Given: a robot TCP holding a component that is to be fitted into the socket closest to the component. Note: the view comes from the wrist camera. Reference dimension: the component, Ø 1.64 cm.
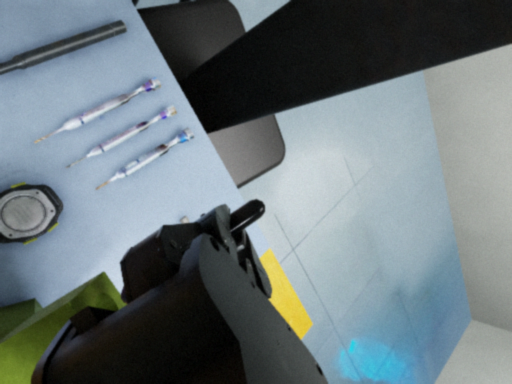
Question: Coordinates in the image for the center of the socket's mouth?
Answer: [108, 308]
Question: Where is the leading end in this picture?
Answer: [125, 298]
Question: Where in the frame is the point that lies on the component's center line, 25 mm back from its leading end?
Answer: [157, 276]
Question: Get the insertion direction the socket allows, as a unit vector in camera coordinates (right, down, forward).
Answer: [-0.85, 0.52, -0.04]
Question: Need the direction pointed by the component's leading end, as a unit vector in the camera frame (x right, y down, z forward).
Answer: [-0.82, 0.57, 0.03]
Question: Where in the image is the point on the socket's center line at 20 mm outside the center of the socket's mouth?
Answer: [135, 291]
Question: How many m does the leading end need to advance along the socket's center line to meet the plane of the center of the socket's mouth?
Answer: 0.012 m
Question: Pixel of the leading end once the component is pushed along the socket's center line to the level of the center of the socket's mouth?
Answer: [107, 308]
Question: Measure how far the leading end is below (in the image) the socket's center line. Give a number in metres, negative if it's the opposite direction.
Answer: 0.000
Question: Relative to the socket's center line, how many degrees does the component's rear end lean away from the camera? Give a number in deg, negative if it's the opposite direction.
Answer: -4
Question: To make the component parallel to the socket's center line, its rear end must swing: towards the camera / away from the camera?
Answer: away
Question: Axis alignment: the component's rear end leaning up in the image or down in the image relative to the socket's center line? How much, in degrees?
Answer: 3° up
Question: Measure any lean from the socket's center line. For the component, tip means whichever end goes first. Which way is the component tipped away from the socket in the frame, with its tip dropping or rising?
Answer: dropping
